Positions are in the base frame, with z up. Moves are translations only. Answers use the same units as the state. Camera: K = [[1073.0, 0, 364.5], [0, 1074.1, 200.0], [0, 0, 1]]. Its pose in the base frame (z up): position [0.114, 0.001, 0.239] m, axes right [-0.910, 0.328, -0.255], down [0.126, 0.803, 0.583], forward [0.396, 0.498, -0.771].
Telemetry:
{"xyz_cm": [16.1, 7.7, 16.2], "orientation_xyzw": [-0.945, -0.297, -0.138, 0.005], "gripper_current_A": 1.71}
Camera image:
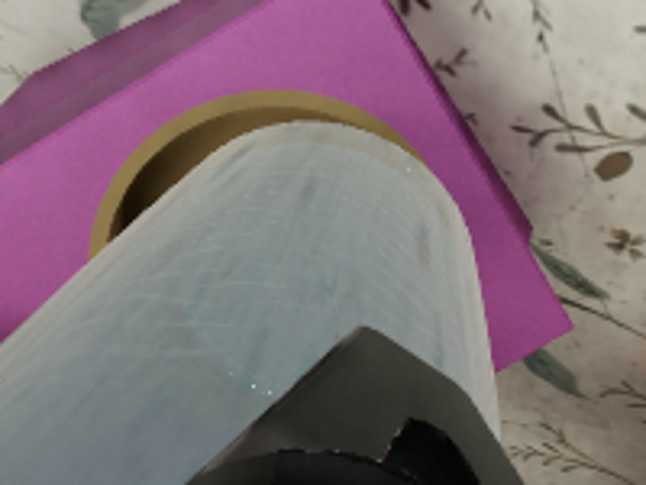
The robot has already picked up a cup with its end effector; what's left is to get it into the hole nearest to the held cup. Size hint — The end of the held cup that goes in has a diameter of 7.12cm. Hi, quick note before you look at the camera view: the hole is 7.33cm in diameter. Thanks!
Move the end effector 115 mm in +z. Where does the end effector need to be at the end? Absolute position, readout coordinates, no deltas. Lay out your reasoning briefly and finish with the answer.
Now at [16.1, 7.7, 16.2]
Move by [0.0, 0.0, 11.5]
x: 16.1 + 0.0 = 16.1
y: 7.7 + 0.0 = 7.7
z: 16.2 + 11.5 = 27.7
=> [16.1, 7.7, 27.7]

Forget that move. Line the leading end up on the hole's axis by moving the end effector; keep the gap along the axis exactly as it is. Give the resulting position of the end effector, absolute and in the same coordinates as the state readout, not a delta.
[16.9, 7.7, 16.6]
